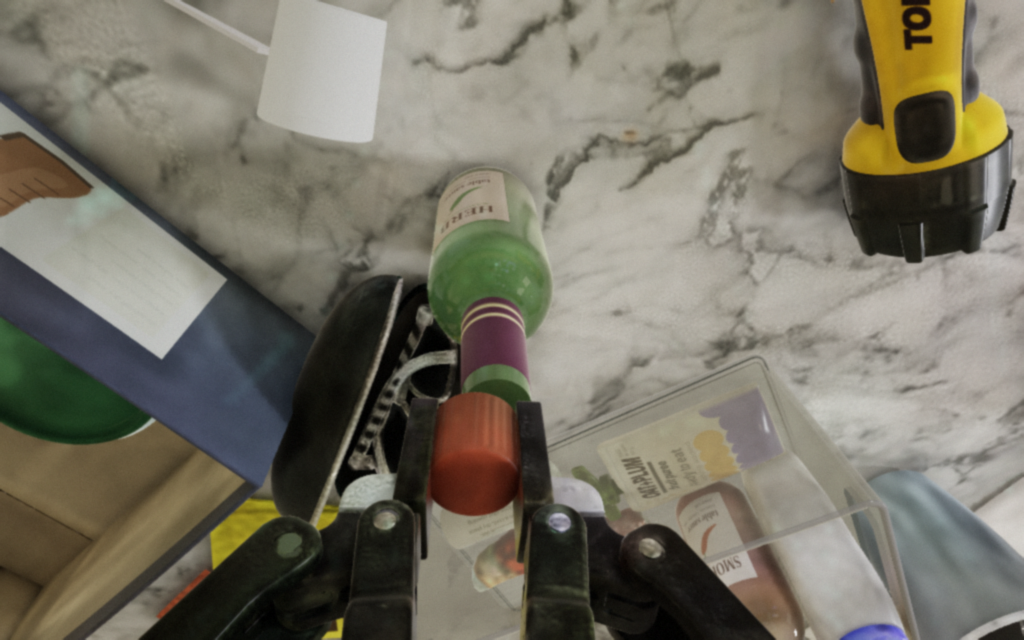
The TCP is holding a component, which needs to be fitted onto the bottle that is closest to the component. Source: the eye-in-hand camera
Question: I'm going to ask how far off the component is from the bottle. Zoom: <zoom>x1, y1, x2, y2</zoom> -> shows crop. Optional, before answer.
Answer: <zoom>390, 280, 590, 480</zoom>
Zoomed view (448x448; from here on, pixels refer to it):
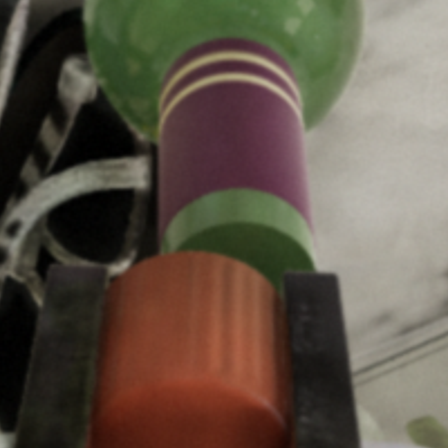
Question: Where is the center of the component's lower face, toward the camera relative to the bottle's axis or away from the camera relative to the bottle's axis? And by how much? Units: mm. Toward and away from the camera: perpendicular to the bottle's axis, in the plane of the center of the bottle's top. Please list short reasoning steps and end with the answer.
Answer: Leading end at [191, 327], bottle at [239, 287]
Gap along the axis ≈ 10.2 mm
Pushed straight on, it lands at [190, 276]
Its miss has a component of 12.5 px toward the camera
Scale that way ≈ 6.15 px/mm
Offset = 12.5 / 6.15 = 2.0 mm
Answer: toward, 2.0 mm
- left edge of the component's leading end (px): [93, 329]
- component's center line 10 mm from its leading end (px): [189, 384]
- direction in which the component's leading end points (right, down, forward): [-0.03, -0.51, 0.86]
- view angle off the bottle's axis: 38°
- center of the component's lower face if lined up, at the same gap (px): [241, 338]
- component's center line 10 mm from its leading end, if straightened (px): [191, 383]
